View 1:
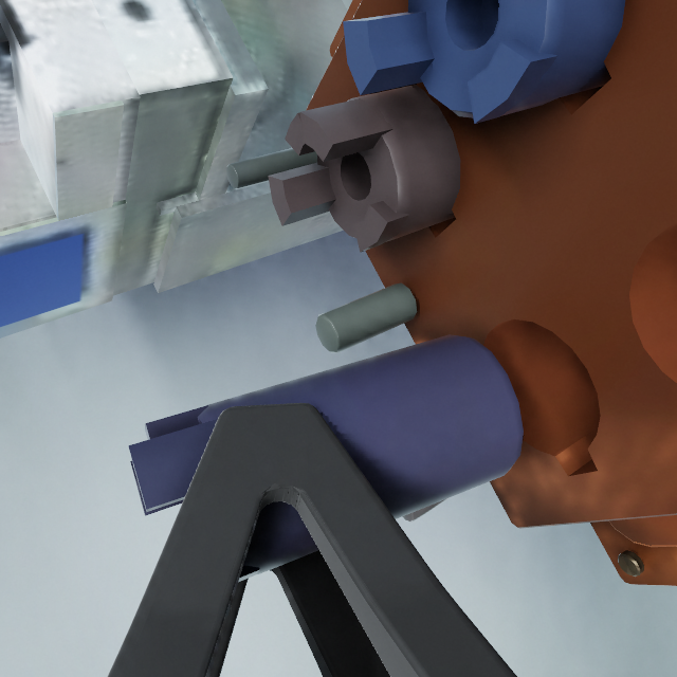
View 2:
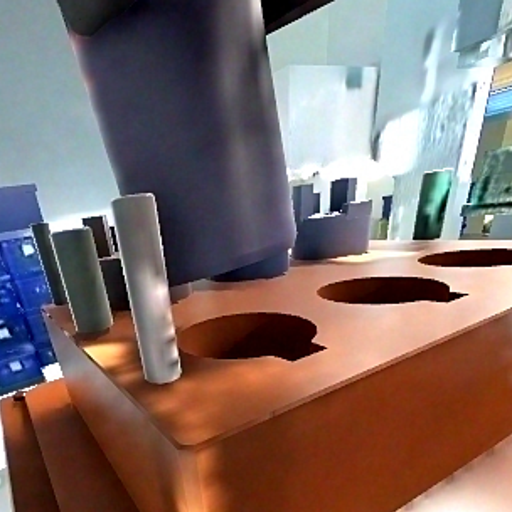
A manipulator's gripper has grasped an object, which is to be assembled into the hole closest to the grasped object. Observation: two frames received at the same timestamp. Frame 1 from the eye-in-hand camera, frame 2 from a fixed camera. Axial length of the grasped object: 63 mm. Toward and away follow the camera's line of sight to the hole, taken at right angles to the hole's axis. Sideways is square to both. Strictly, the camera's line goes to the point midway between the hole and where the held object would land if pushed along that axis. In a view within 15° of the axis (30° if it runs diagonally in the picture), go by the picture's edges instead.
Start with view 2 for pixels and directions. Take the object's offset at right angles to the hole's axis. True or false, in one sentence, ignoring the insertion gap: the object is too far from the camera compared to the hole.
True, it is too far from the camera.
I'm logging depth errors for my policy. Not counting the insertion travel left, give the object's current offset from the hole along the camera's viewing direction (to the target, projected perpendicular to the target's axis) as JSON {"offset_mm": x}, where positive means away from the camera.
{"offset_mm": 3}
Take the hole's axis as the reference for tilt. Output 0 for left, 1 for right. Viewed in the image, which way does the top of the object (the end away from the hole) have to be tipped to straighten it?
1
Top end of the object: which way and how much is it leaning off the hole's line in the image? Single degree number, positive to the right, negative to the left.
-9.5°
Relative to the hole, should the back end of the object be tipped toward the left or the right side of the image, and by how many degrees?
Toward the right side, 9.5 degrees
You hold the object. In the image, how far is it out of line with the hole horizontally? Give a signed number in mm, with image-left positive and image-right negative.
+5 mm
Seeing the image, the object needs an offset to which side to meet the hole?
The right
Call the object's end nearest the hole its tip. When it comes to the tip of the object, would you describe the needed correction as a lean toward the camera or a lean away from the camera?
Away
